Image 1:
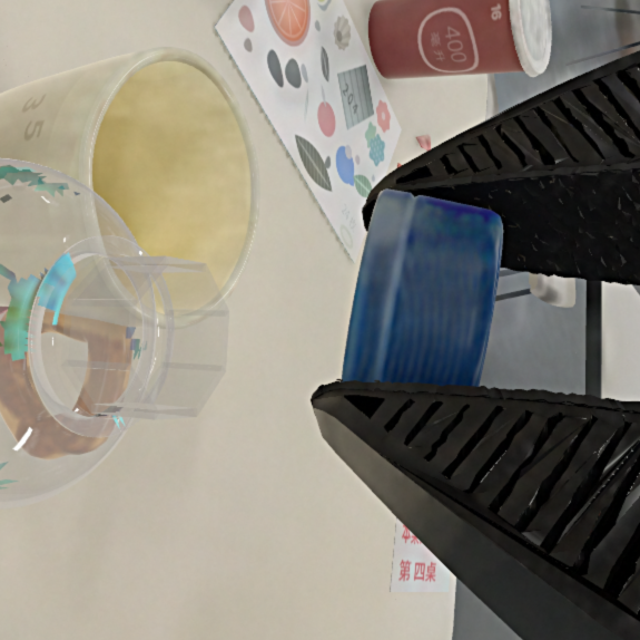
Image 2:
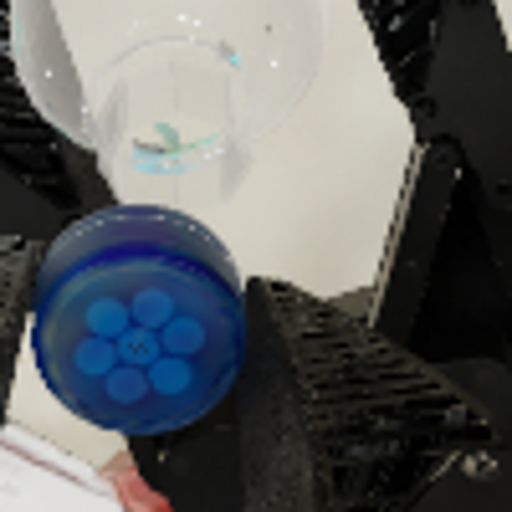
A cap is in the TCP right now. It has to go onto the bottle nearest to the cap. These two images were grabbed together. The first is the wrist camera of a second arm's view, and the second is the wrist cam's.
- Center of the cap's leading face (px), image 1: (362, 299)
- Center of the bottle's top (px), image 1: (181, 337)
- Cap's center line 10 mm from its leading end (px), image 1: (435, 313)
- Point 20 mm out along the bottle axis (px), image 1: (293, 341)
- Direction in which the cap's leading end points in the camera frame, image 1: [-0.97, -0.17, 0.17]
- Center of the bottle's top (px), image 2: (176, 166)
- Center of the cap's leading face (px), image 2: (138, 298)
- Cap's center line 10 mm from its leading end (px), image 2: (138, 326)
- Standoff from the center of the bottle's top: 29 mm
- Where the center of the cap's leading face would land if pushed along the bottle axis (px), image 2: (135, 165)
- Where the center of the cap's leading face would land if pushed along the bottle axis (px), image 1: (195, 299)

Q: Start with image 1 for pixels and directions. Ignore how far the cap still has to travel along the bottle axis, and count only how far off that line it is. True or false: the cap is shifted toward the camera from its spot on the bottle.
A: False

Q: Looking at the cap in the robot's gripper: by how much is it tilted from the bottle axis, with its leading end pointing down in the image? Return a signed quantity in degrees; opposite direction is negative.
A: -9.9

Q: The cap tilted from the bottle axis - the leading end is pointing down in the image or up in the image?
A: Up

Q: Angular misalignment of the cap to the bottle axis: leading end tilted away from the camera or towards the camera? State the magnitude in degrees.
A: 22.9 degrees towards

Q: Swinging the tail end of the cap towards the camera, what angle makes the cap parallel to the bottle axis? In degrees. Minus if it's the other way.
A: +22.9

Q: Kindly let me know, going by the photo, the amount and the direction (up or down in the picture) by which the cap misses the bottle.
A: Up, 6 mm

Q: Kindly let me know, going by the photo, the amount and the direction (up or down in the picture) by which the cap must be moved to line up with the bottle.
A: Down, 6 mm

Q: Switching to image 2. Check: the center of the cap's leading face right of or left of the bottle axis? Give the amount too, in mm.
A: 7 mm left

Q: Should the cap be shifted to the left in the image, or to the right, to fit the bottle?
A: It should be shifted to the right.

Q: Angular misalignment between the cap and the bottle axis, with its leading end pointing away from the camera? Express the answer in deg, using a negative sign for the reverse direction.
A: +24.8

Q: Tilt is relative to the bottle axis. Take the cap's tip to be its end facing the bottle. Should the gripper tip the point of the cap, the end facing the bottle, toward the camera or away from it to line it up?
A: Toward the camera
